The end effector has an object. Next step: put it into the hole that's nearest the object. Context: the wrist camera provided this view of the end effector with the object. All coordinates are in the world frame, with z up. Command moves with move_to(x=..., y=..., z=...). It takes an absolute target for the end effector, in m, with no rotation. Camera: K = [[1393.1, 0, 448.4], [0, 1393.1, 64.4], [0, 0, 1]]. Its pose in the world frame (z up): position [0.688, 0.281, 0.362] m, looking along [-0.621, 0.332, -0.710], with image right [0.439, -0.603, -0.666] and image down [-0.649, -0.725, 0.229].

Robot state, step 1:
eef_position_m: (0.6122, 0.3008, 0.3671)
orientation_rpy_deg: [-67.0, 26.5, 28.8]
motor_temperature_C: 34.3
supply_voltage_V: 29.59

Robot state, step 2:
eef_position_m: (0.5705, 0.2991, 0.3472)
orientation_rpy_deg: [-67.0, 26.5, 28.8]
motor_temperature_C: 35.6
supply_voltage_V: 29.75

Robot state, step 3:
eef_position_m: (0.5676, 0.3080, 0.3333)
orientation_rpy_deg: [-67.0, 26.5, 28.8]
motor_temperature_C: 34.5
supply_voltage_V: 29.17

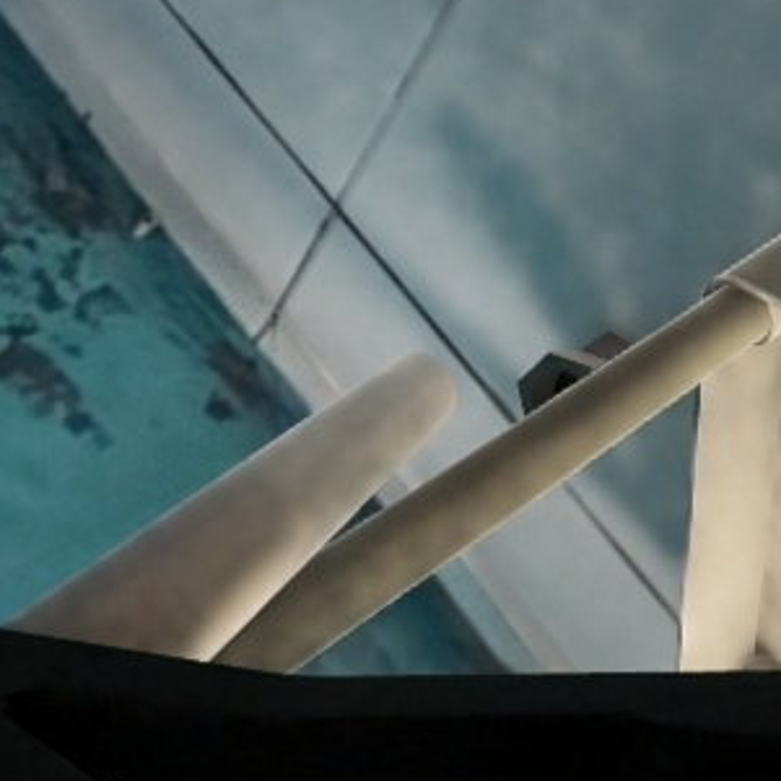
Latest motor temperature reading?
34.5 C
